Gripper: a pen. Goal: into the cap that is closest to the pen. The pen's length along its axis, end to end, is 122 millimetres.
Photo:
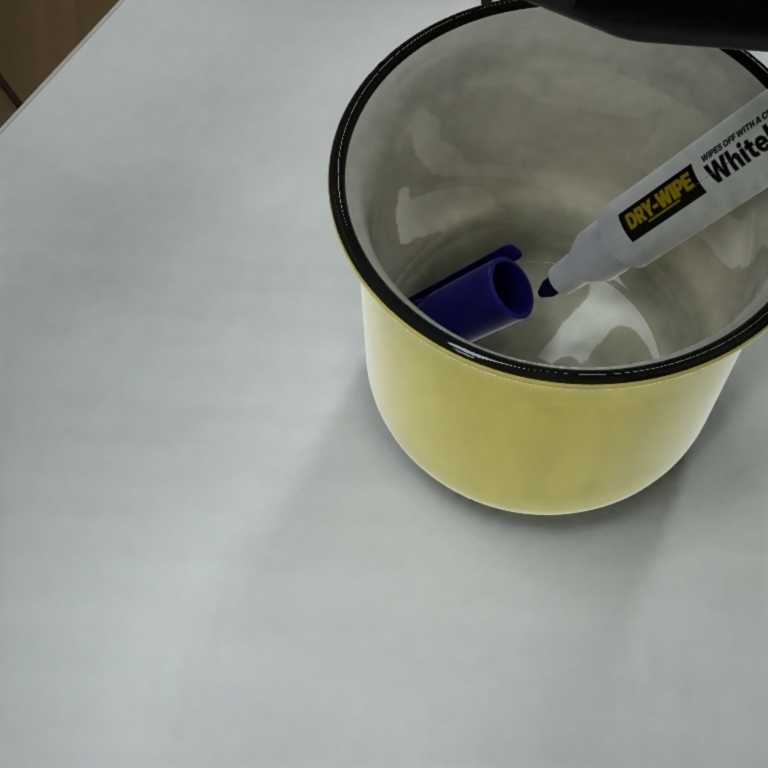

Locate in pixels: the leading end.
(539, 294)

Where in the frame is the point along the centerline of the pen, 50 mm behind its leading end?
(702, 182)

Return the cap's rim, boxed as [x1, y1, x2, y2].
[493, 261, 531, 313]

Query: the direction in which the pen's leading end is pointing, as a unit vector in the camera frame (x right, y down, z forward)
[-0.52, 0.37, 0.77]

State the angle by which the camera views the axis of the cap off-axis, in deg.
55°

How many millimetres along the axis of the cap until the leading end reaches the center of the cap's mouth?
5.4 mm

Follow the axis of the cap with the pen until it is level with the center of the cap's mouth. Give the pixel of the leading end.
(522, 302)

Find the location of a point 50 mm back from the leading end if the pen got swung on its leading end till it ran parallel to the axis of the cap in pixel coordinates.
(732, 203)

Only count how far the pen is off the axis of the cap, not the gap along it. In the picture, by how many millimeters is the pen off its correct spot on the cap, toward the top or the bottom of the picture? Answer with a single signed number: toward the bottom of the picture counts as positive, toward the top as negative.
+4.3 mm

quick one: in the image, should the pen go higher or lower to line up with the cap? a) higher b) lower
a

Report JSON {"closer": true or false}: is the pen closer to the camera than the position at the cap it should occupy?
{"closer": false}

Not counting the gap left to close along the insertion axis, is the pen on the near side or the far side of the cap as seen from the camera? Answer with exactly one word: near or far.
far

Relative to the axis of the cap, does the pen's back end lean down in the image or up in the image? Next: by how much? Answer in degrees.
Up, 7°

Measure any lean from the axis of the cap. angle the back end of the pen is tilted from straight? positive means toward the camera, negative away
+7°

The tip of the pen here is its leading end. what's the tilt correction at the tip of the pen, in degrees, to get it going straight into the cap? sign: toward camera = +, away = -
+7°
